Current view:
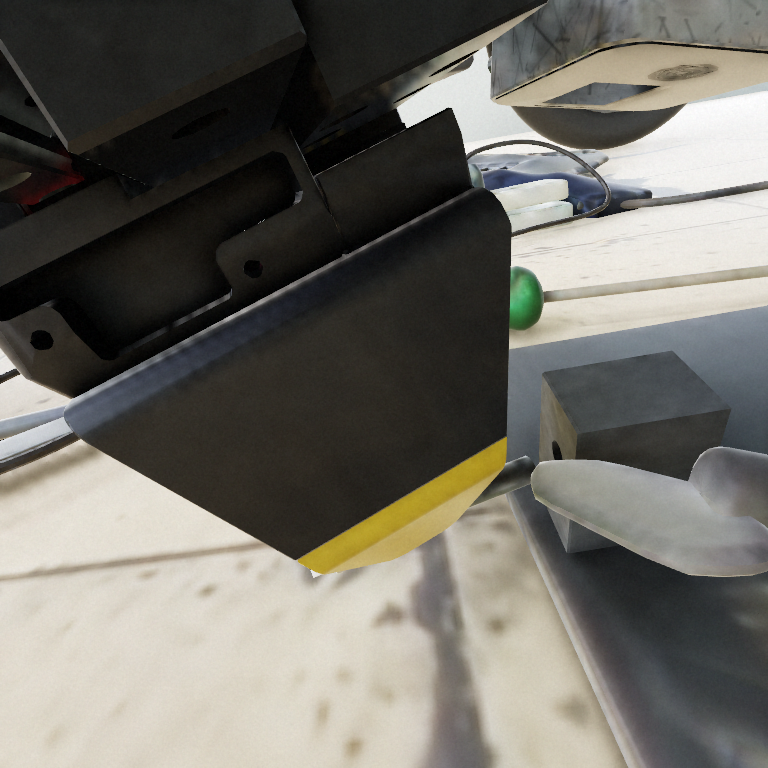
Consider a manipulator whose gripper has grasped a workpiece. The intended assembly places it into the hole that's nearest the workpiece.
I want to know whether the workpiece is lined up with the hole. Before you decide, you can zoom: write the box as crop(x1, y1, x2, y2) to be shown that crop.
crop(470, 400, 580, 510)
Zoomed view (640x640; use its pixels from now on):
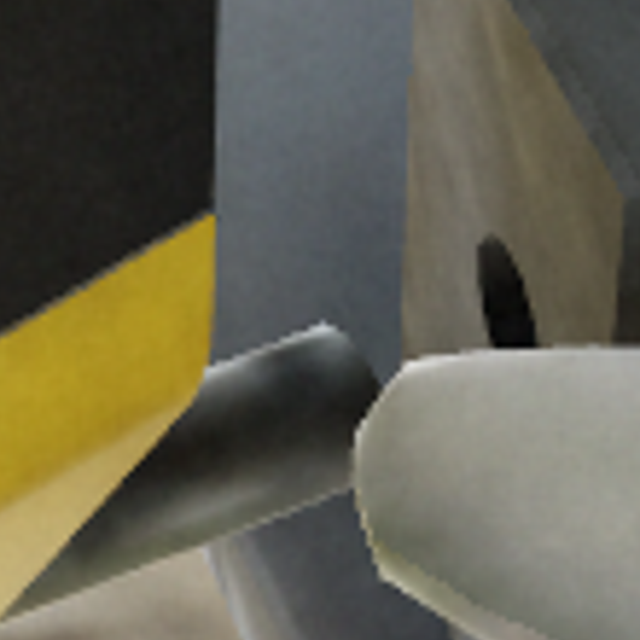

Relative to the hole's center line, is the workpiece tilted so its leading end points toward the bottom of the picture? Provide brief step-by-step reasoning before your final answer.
Leading end at (355, 398)
10 mm back along its center line: (123, 488)
If it were straight, that would be at (100, 440)
The difference has a component of 50.7 px toward the bottom of the picture
At about 26.56 px/mm, that's 50.7 / 26.56 = 1.9 mm
Its back end leans asin(1.9 / 10) = 11° that way, so its leading end points toward the top of the picture
Answer: no

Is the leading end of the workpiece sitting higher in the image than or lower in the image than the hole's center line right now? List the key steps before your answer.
Leading end at (355, 398), hole at (508, 319)
Gap along the axis ≈ 6.0 mm
Pushed straight in, it lands at (507, 373)
Its miss has a component of 53.2 px toward the bottom of the picture
Scale that way ≈ 26.5 px/mm
Offset = 53.2 / 26.5 = 2.0 mm
Answer: lower

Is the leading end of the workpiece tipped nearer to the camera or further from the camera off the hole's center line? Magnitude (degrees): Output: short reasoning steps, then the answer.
If it were straight, the workpiece would be seen about 77° from end-on
It's seen about 69° from end-on
Its back end leans 77 - 69 = 8° nearer to the camera, so its leading end points further from the camera
Answer: further, 8 degrees
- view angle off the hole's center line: 74 degrees
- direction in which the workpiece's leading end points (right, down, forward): [0.93, -0.32, 0.17]
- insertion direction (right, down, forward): [0.99, -0.17, -0.02]
